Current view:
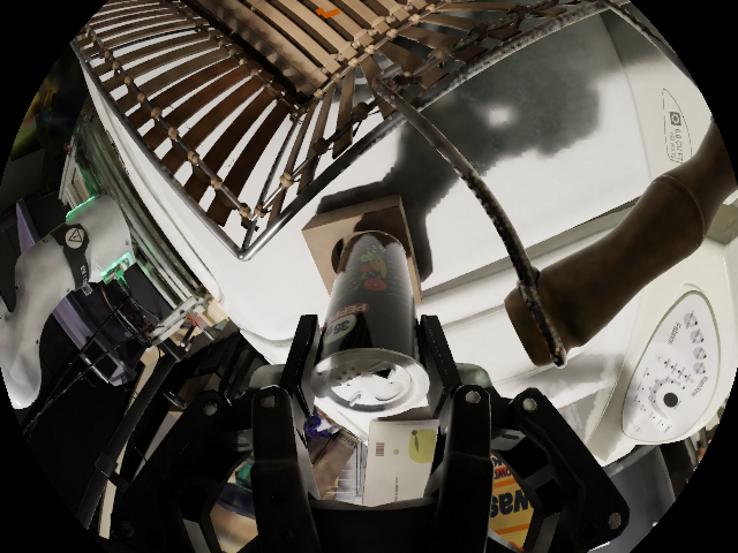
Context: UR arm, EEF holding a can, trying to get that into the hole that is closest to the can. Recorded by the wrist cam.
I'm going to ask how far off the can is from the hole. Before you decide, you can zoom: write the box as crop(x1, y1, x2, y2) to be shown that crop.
crop(230, 150, 550, 470)
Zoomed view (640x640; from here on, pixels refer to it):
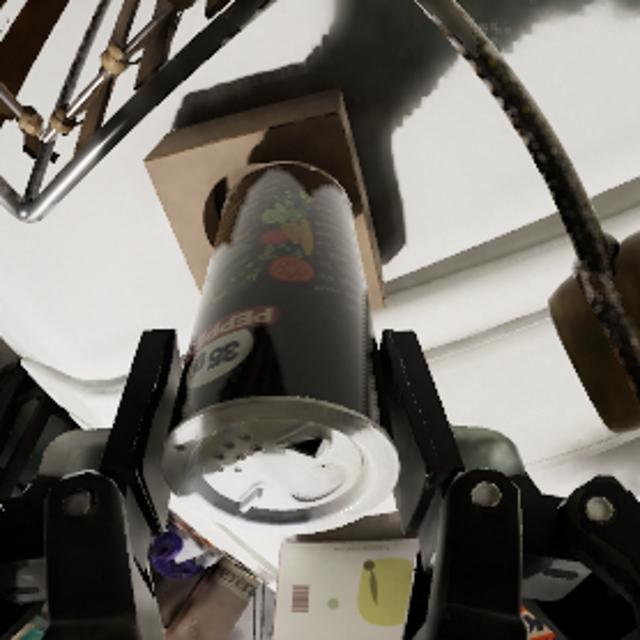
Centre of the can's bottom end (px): (287, 221)
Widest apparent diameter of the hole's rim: 132 px
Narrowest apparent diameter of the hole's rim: 114 px
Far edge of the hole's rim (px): (256, 277)
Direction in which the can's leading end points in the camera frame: [0.03, -0.51, 0.86]
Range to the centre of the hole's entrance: 17.5 cm
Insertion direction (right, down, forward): [0.11, -0.54, 0.84]
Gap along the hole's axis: 11.7 mm
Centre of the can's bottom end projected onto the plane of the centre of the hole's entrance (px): (290, 204)
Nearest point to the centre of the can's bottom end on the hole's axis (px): (263, 243)
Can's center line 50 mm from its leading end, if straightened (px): (266, 329)
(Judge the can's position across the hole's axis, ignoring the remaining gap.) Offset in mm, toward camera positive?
9.4 mm
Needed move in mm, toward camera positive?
-9.4 mm
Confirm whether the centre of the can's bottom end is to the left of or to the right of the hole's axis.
Right
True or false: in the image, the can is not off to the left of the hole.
True
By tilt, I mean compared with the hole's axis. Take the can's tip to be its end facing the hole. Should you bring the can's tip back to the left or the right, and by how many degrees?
The right, 4°
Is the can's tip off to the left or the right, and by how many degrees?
The left, 4°
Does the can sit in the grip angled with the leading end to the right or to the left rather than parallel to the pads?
Right
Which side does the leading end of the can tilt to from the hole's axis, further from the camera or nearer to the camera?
Further
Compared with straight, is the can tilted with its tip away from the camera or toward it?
It's tilted with its tip away from the camera.
